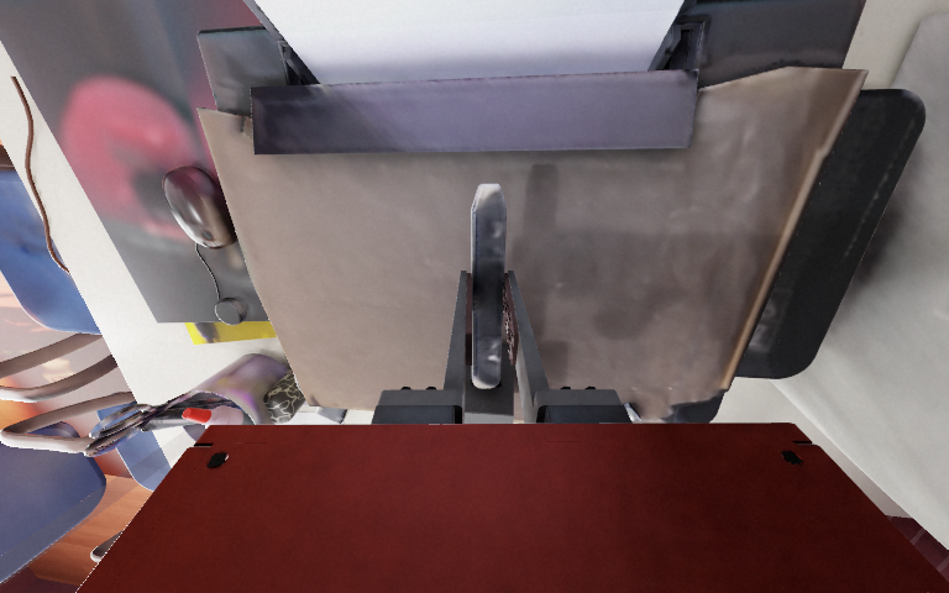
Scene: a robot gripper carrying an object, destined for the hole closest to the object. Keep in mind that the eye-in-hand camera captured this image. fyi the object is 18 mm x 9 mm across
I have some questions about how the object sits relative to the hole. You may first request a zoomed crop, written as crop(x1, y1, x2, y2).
crop(430, 300, 560, 430)
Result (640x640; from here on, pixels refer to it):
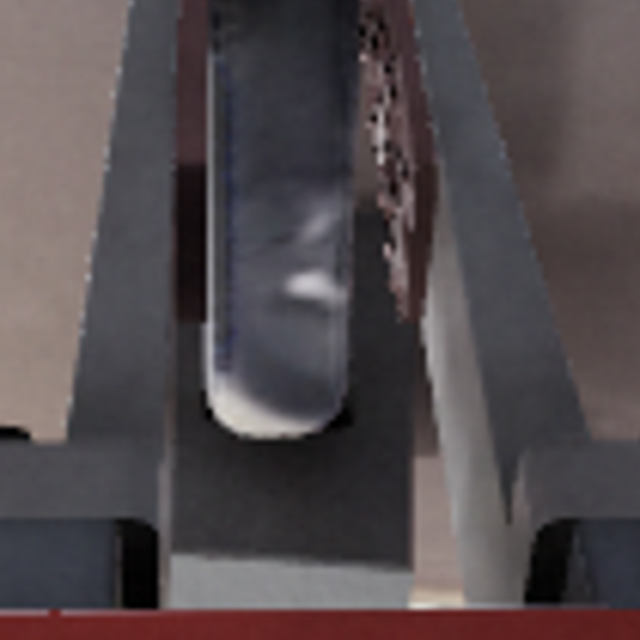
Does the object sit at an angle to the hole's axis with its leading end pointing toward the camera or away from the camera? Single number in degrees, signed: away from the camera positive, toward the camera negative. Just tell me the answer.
0
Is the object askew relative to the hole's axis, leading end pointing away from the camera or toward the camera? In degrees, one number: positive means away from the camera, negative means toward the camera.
0
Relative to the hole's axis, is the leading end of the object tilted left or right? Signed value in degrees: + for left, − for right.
1
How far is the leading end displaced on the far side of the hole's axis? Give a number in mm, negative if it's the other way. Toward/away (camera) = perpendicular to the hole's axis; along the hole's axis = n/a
-8.4
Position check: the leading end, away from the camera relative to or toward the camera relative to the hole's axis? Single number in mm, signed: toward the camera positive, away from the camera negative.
8.4
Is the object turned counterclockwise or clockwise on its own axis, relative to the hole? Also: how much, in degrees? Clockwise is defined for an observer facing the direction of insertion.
counterclockwise, 8°
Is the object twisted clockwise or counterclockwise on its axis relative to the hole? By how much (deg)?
counterclockwise, 8°
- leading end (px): (274, 420)
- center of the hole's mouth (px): (277, 395)
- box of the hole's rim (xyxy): [195, 363, 358, 429]
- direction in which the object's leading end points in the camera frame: [0.00, 0.91, 0.41]
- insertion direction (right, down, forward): [0.01, 0.91, 0.41]
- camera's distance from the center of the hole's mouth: 23.4 cm
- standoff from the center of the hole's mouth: 2.6 mm
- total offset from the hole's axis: 8.4 mm
